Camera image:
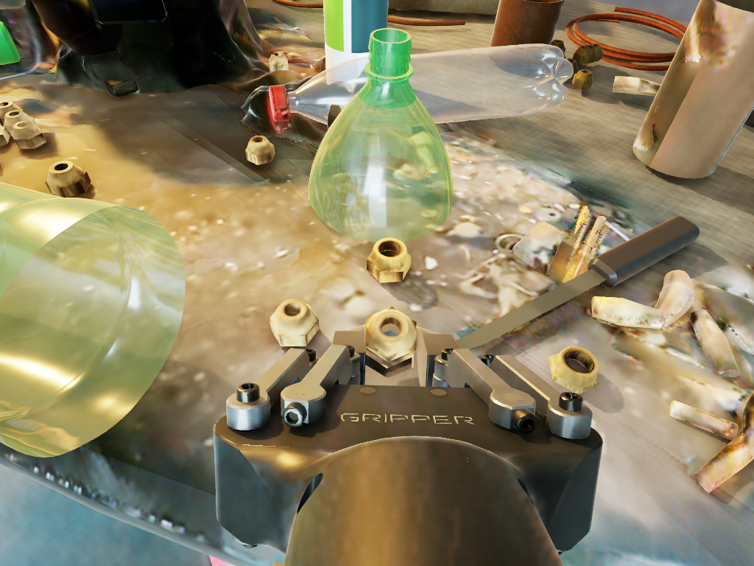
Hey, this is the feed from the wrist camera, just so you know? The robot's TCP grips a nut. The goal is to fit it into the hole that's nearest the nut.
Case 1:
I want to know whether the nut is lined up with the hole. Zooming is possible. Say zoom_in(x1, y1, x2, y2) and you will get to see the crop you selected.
zoom_in(320, 280, 450, 410)
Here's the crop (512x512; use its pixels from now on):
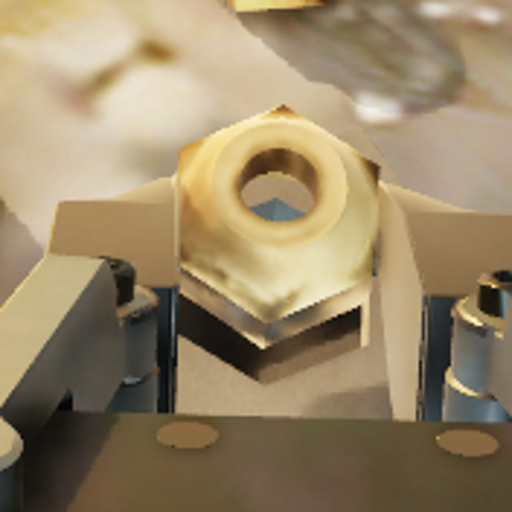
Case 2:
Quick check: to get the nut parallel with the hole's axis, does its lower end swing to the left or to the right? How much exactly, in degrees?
1° right
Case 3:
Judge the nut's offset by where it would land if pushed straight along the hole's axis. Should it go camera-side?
No.
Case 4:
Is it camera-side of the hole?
Yes.
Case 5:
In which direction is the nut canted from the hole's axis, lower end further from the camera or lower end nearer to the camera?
further
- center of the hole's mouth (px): (270, 288)
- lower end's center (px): (271, 241)
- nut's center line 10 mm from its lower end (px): (275, 211)
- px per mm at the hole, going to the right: 7.8
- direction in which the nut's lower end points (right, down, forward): [-0.03, 0.46, 0.89]
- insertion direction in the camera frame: [-0.04, 0.68, 0.73]
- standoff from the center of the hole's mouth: 13.9 mm
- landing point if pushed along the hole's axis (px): (265, 306)
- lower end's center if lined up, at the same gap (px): (276, 223)
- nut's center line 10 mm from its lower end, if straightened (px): (275, 191)
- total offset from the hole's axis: 2.9 mm
